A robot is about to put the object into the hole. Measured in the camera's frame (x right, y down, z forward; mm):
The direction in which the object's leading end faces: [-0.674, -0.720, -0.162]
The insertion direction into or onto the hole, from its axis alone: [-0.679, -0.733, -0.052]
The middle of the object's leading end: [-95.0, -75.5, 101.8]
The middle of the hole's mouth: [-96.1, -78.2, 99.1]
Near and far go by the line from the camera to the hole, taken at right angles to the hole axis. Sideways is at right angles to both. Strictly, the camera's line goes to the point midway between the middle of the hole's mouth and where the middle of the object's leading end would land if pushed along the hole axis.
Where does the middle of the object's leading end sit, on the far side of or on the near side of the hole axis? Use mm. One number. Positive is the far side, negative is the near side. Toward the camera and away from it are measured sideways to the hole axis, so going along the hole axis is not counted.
2.7
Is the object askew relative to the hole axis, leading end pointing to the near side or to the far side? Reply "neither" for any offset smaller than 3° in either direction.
near side
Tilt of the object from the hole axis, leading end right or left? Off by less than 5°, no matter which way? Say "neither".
neither
